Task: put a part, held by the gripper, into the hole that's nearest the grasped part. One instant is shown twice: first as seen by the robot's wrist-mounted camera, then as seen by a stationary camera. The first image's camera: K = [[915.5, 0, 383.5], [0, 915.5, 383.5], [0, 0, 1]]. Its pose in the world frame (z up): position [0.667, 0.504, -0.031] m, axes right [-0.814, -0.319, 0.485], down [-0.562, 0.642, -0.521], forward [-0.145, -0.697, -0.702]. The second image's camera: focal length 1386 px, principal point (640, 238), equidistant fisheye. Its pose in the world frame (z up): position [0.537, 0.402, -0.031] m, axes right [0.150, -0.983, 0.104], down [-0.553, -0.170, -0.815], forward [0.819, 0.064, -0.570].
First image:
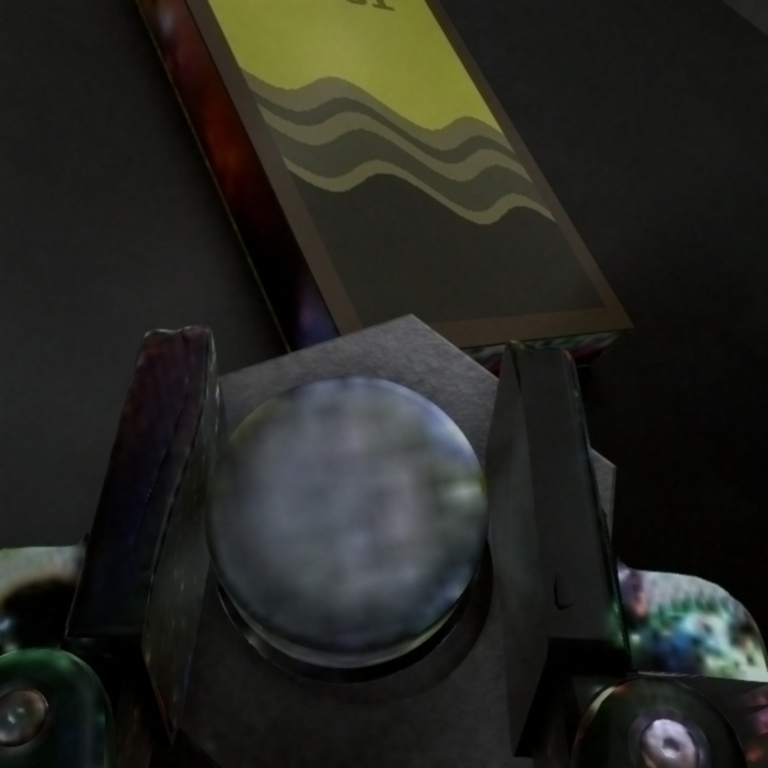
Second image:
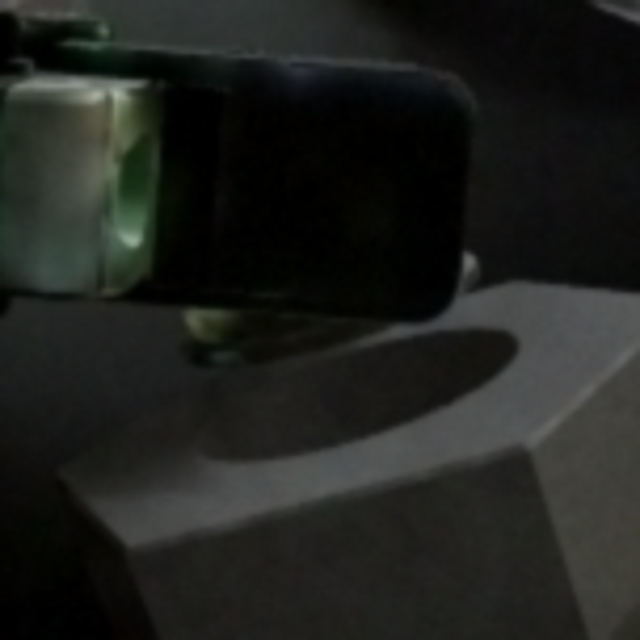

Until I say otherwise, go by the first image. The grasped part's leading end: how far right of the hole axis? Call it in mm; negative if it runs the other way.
-2.9
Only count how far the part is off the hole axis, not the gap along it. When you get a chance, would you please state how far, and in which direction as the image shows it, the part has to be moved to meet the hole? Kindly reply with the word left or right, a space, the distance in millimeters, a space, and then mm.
right 2.9 mm
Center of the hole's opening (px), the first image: (369, 557)
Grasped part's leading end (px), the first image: (347, 545)
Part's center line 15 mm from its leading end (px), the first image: (346, 512)
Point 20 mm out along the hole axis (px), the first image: (373, 521)
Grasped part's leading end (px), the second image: (332, 317)
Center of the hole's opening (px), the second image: (355, 390)
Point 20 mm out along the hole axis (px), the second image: (295, 206)
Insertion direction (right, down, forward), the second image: [0.26, 0.94, 0.21]
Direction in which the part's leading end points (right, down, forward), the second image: [0.23, 0.95, 0.20]
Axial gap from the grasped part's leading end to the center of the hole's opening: 7.4 mm
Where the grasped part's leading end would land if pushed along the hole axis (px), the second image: (353, 383)
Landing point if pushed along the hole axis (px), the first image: (347, 556)
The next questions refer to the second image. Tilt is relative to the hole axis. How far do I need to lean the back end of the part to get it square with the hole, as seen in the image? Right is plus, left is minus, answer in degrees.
-2°
